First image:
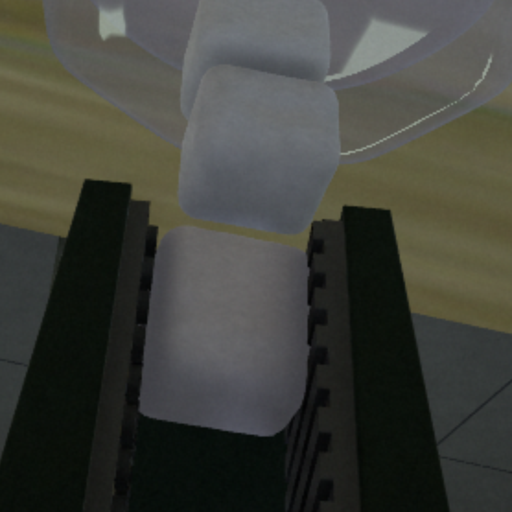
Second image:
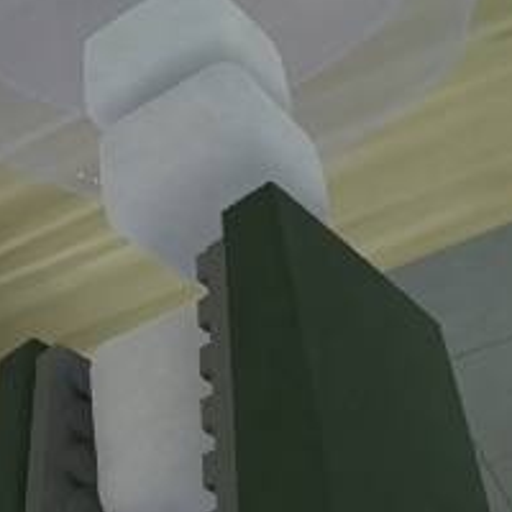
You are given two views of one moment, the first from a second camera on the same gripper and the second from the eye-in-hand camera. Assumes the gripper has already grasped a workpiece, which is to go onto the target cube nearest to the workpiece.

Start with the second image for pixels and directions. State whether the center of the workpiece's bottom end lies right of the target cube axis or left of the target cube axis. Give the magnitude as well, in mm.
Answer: left, 3.5 mm
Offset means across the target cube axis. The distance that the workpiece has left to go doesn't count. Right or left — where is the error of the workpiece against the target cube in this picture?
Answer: Left
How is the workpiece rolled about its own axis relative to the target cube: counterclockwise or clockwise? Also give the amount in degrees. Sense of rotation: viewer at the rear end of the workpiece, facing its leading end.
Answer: clockwise, 1.0°
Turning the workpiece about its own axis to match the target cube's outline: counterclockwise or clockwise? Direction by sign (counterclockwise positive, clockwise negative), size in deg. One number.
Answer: 1.0
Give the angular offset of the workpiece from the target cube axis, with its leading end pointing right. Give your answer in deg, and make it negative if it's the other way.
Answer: 0.6
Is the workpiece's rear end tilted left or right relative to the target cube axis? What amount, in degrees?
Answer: left, 0.6°
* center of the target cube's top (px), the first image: (256, 195)
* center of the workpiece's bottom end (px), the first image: (229, 259)
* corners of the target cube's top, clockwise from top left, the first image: (205, 142), (340, 166), (302, 244), (177, 222)
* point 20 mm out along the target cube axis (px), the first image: (251, 359)
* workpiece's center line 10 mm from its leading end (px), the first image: (224, 346)
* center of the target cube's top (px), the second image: (223, 233)
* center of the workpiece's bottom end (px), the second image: (199, 334)
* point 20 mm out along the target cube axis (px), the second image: (259, 435)
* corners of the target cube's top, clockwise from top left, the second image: (104, 231), (249, 151), (336, 236), (202, 301)
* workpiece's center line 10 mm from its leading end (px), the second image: (214, 442)
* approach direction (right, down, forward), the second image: [-0.09, -0.89, 0.45]
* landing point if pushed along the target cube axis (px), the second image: (185, 239)
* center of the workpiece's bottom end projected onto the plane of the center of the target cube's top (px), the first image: (233, 182)
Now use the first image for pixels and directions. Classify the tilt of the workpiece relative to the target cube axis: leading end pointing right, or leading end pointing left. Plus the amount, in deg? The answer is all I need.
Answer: right, 0.5°
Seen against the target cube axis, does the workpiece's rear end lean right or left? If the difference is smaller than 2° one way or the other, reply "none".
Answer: none
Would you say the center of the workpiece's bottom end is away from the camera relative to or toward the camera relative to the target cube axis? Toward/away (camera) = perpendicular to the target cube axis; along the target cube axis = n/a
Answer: toward
